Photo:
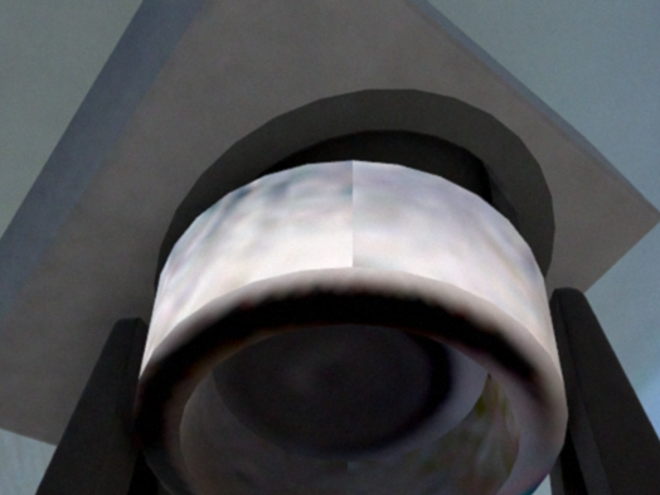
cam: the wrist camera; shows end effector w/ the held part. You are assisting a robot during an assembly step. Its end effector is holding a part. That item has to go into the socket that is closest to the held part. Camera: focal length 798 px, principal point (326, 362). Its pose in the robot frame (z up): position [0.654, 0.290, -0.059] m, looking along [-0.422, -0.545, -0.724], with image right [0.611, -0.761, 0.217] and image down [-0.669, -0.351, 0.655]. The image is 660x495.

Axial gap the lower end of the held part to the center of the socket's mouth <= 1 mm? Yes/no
no
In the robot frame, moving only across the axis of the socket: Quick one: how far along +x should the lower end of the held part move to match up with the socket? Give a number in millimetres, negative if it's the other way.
-1
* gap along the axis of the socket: 20 mm
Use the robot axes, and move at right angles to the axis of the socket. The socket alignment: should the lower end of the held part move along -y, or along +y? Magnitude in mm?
10 mm -y
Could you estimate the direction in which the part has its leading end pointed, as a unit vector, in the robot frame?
[0.17, -0.18, -0.97]
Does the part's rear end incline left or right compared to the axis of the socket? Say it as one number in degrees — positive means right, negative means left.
-14
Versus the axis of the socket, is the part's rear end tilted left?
yes
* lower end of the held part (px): (349, 335)
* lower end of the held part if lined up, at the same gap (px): (394, 364)
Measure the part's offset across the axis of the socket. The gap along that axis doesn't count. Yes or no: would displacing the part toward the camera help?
No
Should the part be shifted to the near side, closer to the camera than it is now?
No
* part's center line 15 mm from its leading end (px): (349, 411)
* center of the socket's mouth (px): (361, 287)
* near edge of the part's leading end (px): (283, 169)
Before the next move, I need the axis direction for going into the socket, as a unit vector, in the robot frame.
[0.00, 0.00, -1.00]
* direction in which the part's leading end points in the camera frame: [0.03, -0.69, 0.73]
